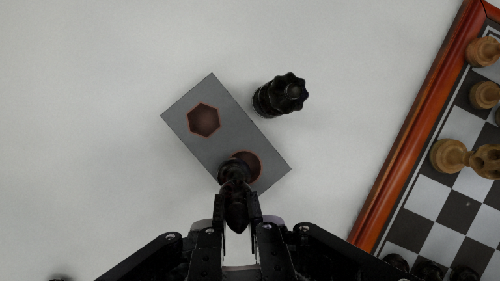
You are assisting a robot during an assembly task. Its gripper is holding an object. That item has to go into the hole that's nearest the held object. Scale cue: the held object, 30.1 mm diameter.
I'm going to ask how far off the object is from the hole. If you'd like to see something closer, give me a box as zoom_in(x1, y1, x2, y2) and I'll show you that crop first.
zoom_in(180, 120, 320, 260)
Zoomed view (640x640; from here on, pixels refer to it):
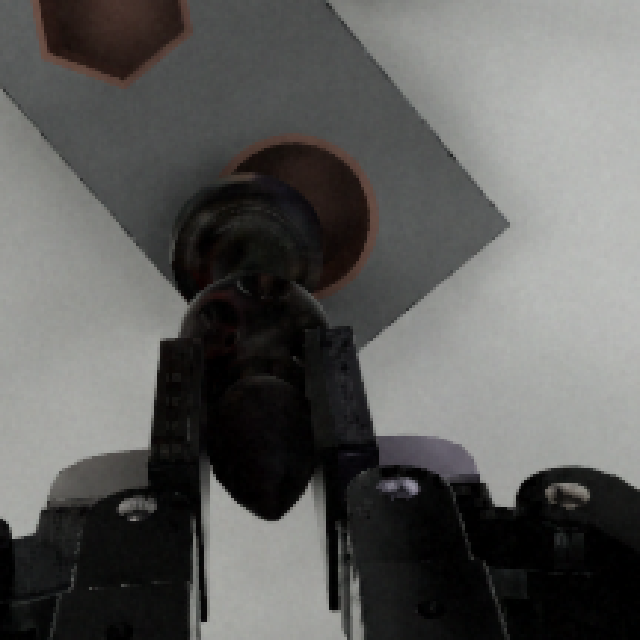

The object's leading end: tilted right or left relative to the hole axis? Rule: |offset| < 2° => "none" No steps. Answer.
none

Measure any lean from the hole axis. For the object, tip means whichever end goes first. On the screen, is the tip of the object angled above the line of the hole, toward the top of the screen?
Yes

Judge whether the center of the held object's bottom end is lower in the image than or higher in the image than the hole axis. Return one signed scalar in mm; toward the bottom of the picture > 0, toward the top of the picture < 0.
3.8

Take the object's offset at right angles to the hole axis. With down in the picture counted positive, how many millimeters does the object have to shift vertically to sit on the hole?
-3.8 mm

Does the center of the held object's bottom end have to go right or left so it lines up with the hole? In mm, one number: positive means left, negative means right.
-9.2

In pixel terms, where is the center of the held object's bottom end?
(246, 243)

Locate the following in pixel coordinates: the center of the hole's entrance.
(293, 220)

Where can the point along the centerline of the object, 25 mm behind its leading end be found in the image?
(249, 299)

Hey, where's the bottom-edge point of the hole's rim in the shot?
(293, 296)

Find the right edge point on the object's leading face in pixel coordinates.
(323, 242)

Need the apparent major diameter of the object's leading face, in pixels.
154

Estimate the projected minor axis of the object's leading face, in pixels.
142

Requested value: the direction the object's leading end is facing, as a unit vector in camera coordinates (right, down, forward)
[-0.07, -0.27, 0.96]

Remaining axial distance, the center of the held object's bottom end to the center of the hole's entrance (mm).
Unclear from nearly end-on: probably 0 to 13 mm. A look from the side would settle it.

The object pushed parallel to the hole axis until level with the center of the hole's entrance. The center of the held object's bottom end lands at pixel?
(246, 239)

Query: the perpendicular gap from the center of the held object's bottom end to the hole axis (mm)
10.0
